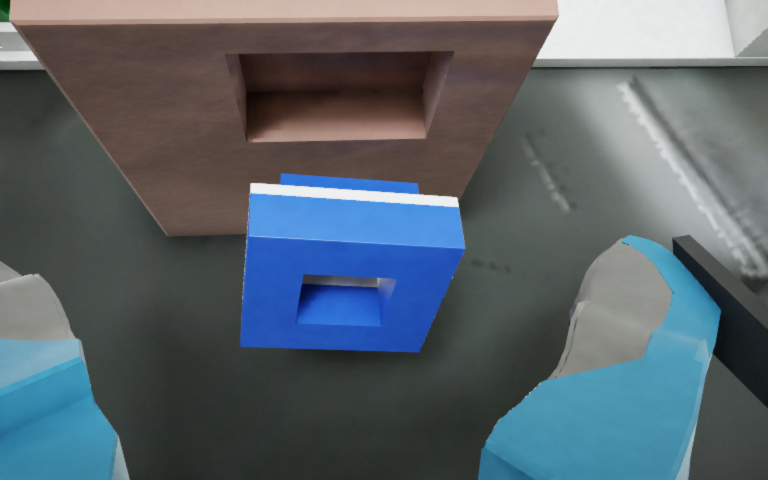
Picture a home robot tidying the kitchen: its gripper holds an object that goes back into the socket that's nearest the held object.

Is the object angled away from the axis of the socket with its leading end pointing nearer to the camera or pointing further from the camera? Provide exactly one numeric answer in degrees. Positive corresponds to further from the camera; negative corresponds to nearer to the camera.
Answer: 22

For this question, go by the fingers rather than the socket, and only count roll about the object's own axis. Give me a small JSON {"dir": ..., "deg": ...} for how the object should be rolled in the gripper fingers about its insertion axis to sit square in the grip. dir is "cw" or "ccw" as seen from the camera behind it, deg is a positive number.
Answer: {"dir": "ccw", "deg": 9}

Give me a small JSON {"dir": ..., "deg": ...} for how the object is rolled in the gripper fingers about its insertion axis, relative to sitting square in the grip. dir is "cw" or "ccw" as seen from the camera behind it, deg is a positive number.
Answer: {"dir": "cw", "deg": 9}

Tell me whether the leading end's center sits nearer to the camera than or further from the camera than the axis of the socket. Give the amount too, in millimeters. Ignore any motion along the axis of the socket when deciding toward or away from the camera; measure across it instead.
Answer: 18.6 mm further

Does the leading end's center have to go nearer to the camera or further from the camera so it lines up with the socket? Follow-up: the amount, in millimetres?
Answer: 18.6 mm nearer

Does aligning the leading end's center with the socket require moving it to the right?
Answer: yes

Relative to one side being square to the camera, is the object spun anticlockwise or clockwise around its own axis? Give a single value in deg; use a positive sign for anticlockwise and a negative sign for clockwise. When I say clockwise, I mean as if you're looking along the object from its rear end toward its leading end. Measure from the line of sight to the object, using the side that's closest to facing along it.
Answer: -9

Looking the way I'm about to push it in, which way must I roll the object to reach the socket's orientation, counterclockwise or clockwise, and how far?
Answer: Counterclockwise, 7°.

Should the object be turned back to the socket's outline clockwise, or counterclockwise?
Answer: counterclockwise

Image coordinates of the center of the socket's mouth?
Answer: x=338, y=101

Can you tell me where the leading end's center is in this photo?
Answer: x=341, y=220

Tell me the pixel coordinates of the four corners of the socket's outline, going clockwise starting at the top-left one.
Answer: x=224, y=53, x=454, y=51, x=426, y=138, x=246, y=142

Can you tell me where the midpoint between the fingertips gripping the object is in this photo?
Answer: x=344, y=292

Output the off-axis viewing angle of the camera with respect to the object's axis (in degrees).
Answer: 52

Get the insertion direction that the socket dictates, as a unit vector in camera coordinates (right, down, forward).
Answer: [-0.05, -0.96, 0.26]

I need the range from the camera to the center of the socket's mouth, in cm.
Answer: 17.7 cm

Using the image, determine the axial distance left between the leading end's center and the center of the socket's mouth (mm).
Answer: 22.0

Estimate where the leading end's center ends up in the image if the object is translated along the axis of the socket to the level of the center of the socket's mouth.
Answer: x=337, y=134

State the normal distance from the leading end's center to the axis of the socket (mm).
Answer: 18.7
